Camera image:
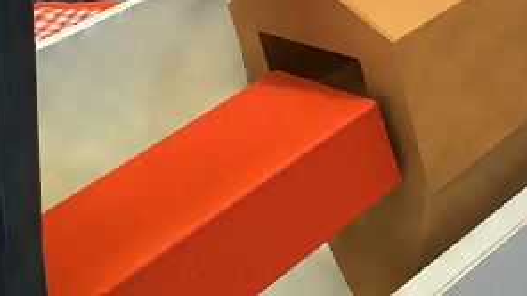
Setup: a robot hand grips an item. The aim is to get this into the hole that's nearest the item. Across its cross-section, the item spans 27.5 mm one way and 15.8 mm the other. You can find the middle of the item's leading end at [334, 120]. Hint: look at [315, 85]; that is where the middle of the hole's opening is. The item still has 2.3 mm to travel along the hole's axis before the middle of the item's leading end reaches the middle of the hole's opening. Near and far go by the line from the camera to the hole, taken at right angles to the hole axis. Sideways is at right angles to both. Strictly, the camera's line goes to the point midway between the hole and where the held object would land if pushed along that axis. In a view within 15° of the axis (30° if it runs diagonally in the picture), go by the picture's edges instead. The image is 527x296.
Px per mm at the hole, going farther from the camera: 2.7
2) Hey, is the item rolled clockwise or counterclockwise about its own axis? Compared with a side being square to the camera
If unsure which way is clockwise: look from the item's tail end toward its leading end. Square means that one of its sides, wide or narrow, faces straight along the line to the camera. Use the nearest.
Clockwise
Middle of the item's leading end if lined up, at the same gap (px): [305, 91]
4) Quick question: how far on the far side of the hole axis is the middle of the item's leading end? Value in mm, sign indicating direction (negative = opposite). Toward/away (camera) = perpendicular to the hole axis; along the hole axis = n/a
-3.1
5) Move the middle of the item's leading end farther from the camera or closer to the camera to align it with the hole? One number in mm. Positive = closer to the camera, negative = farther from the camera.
-3.1
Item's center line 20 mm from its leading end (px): [247, 181]
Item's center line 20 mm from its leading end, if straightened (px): [246, 178]
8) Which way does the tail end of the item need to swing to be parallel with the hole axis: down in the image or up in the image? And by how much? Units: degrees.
1° up
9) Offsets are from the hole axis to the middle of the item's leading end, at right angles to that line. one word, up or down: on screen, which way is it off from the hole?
down
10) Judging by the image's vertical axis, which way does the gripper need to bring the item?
Up
